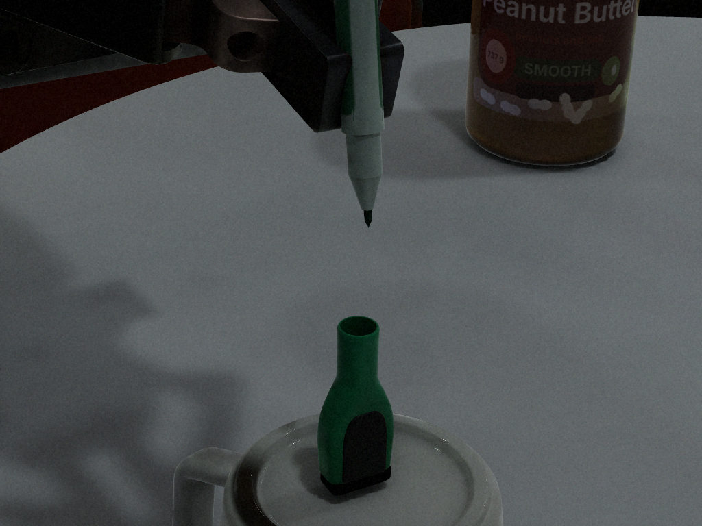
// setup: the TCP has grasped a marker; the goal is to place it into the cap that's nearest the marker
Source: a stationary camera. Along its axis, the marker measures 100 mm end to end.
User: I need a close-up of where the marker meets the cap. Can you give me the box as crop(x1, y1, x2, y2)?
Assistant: crop(200, 90, 500, 390)
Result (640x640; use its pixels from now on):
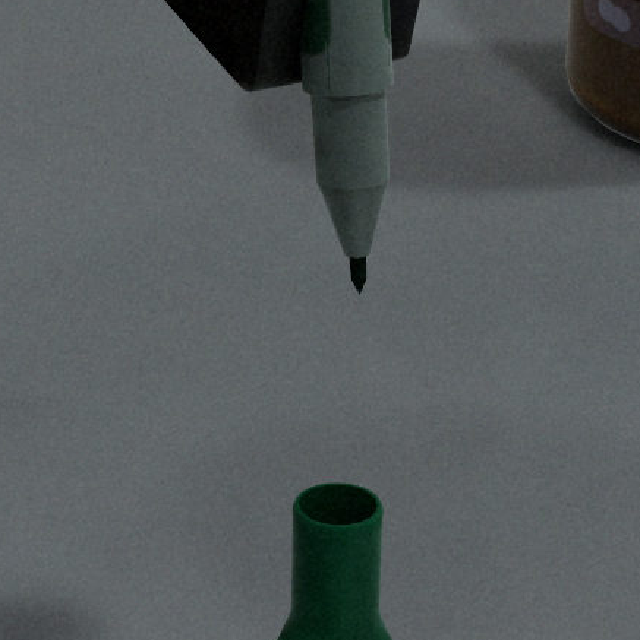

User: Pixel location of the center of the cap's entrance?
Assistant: [338, 504]

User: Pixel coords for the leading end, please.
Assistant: [359, 295]

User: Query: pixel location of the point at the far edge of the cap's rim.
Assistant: [338, 484]

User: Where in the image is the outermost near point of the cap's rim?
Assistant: [337, 525]

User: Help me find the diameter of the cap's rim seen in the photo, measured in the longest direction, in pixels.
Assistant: 78 px

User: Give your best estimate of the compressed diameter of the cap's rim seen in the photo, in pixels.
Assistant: 40 px

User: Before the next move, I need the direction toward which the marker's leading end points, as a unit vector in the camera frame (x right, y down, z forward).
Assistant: [0.06, 0.94, 0.34]

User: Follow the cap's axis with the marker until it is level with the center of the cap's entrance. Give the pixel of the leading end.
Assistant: [353, 498]

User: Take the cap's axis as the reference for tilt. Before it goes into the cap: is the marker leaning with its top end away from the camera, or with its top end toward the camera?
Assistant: away

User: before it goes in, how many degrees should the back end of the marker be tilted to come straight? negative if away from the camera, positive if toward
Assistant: +8°

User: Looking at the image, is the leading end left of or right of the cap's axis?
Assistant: right

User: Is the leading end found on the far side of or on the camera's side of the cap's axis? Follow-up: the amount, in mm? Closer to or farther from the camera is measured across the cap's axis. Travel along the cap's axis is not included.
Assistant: far side, 1.4 mm

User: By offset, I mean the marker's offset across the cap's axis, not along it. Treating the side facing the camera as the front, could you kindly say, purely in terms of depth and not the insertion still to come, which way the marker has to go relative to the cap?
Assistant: Toward the front

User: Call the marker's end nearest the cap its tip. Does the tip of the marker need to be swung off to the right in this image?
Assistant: No.

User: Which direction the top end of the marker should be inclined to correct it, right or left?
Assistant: It should be inclined to the right.
